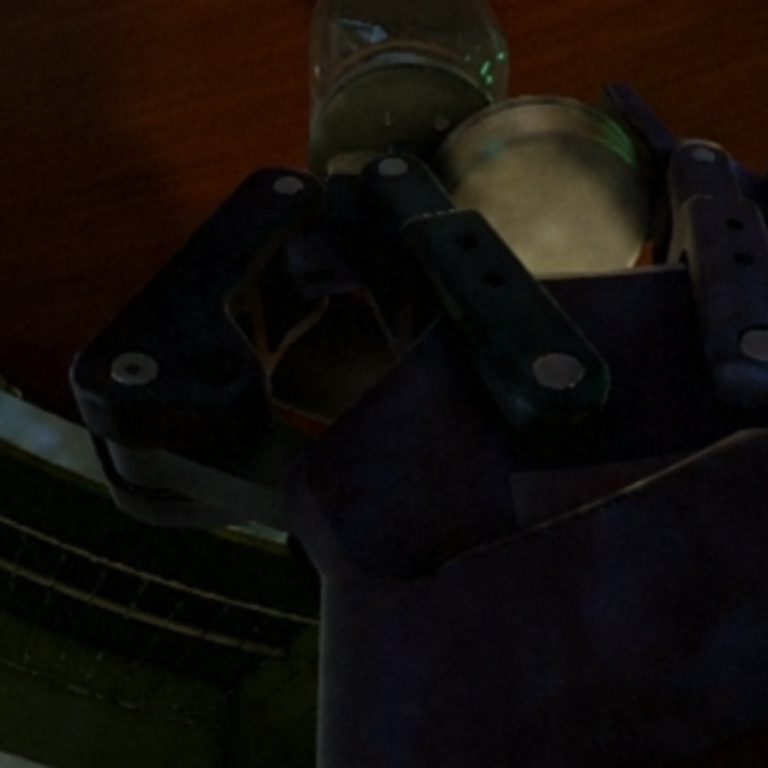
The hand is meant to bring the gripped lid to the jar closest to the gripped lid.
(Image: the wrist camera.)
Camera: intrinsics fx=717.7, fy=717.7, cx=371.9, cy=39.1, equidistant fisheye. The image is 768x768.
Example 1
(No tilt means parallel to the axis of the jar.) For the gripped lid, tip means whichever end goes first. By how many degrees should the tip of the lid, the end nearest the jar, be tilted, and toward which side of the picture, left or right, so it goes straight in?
2° to the left
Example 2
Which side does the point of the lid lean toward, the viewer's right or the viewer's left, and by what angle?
The viewer's right, 2°
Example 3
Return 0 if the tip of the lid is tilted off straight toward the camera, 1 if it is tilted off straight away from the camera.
0
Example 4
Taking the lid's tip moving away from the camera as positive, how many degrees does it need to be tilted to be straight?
4°
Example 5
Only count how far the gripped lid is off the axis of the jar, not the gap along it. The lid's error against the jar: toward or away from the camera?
Away
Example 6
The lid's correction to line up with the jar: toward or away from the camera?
Toward
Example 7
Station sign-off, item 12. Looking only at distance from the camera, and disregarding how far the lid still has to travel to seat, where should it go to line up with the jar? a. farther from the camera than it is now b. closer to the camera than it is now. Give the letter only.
b
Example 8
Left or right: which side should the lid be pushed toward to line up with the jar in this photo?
left
